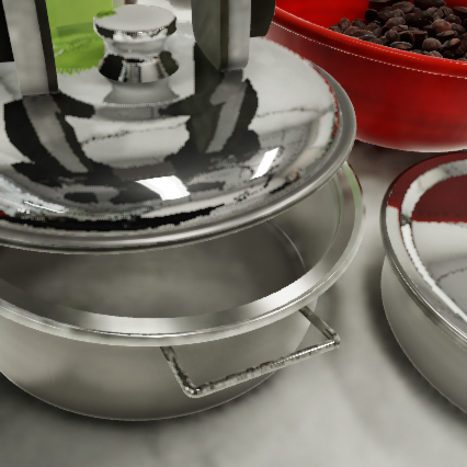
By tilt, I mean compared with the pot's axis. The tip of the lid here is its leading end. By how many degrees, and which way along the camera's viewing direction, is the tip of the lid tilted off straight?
2° toward the camera
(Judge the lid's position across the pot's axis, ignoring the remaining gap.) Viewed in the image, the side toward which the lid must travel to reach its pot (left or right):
Right
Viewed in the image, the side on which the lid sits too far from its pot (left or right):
Left
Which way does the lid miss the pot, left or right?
left
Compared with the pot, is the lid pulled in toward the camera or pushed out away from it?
Pulled in
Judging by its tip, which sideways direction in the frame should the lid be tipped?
Left
